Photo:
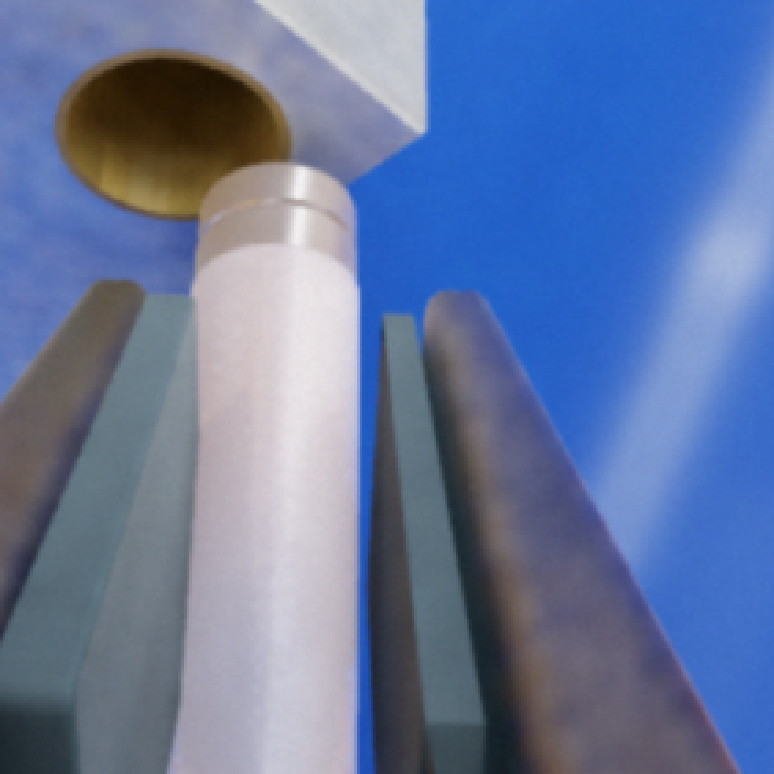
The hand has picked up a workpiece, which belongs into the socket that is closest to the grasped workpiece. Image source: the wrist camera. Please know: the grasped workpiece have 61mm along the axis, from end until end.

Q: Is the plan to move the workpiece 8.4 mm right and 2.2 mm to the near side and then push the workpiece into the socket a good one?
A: Not yet. That move goes the wrong way. Move the workpiece 8.4 mm left and 2.2 mm to the near side. Then push it straight in.
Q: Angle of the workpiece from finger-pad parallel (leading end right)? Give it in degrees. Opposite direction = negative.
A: 1
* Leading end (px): (278, 201)
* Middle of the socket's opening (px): (173, 142)
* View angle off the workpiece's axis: 51°
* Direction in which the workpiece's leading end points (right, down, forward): [0.04, -0.92, 0.39]
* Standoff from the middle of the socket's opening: 2.7 mm
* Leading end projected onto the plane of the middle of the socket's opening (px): (280, 174)
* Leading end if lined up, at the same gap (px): (170, 170)
